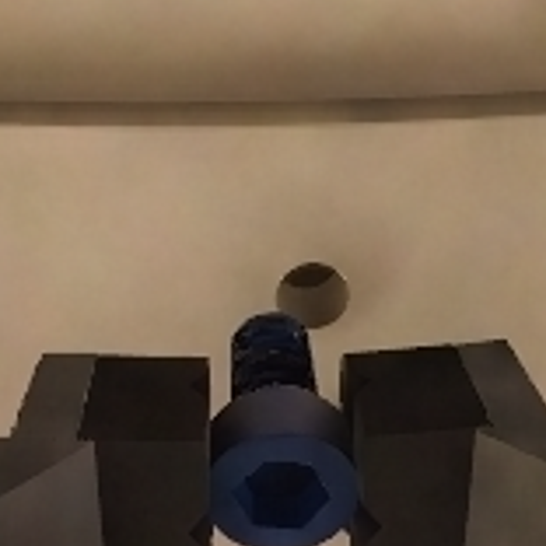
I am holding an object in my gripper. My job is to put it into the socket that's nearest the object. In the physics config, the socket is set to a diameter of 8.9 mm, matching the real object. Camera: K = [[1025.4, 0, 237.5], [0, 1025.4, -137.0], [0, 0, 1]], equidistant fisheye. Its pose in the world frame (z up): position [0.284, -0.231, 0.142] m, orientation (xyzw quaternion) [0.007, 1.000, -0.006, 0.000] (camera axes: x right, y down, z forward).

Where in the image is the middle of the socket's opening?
(312, 297)
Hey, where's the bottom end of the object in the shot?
(270, 344)
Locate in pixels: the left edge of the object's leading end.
(230, 349)
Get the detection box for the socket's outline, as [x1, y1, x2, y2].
[276, 264, 347, 328]
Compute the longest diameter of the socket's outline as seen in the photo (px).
72
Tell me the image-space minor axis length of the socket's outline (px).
64
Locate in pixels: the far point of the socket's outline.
(316, 328)
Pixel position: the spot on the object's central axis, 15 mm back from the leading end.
(274, 416)
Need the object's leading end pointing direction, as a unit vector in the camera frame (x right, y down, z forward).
[0.00, 0.00, 1.00]
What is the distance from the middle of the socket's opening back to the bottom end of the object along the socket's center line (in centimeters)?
2.22
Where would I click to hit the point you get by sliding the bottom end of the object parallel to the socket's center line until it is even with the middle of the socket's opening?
(265, 267)
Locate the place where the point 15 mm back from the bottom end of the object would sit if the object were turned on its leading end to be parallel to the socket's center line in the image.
(275, 414)
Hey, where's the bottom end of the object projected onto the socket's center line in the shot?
(326, 377)
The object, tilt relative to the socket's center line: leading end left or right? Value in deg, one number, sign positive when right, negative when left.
0
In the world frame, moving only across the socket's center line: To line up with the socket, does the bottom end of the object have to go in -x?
Yes
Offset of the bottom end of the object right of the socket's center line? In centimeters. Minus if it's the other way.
-0.54
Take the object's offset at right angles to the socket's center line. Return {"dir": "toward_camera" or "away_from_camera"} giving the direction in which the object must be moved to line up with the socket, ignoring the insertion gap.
{"dir": "away_from_camera"}
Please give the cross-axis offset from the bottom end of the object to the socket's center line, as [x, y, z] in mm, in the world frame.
[-5.9, 4.2, 0.0]
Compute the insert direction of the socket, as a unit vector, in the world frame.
[0.00, 0.00, -1.00]
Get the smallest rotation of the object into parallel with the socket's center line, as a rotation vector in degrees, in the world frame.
[1, 0, 0]
